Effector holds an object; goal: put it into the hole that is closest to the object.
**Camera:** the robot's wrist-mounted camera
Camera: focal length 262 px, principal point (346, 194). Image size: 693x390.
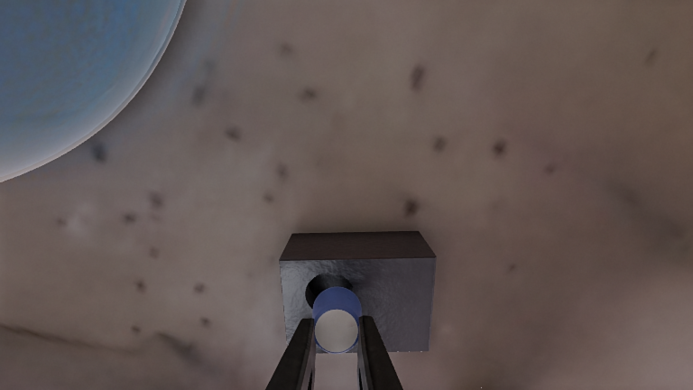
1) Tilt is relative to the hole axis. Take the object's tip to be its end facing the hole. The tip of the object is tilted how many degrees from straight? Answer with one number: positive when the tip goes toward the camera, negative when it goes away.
-13.6°
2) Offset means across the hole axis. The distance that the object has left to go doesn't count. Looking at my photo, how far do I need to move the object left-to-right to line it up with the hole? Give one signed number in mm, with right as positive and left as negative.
-3.6 mm
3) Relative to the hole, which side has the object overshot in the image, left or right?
Right
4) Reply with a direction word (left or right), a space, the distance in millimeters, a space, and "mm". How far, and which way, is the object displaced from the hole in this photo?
right 3.6 mm
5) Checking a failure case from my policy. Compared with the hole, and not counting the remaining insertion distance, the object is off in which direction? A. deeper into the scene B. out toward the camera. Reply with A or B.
A
